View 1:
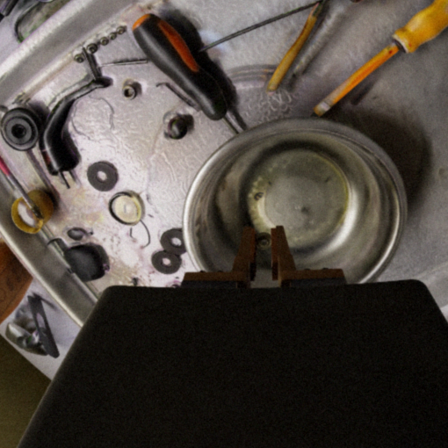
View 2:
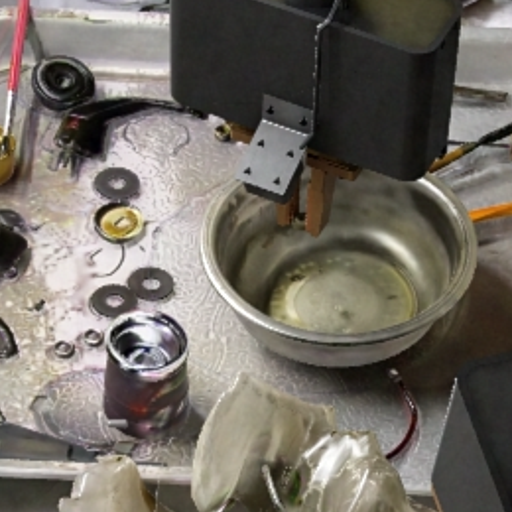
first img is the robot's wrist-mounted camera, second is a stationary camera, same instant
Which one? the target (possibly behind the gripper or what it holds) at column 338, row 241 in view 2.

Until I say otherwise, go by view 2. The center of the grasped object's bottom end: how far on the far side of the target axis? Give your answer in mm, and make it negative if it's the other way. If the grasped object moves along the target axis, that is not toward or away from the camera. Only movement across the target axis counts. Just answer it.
8
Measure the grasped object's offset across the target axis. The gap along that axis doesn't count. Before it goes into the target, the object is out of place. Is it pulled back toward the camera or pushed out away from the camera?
Pushed out
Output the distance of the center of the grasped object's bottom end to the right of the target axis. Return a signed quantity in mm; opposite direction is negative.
-20
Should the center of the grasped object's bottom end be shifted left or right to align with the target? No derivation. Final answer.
Right
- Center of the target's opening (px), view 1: (298, 234)
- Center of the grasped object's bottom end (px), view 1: (263, 239)
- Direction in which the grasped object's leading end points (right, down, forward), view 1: [0.06, -0.42, 0.90]
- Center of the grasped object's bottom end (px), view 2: (301, 224)
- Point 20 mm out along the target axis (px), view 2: (340, 213)
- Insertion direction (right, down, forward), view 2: [-0.04, 0.69, 0.72]
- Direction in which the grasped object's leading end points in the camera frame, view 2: [-0.04, 0.71, 0.70]
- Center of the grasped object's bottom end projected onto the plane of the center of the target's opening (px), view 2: (301, 228)
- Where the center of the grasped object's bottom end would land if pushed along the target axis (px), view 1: (263, 236)
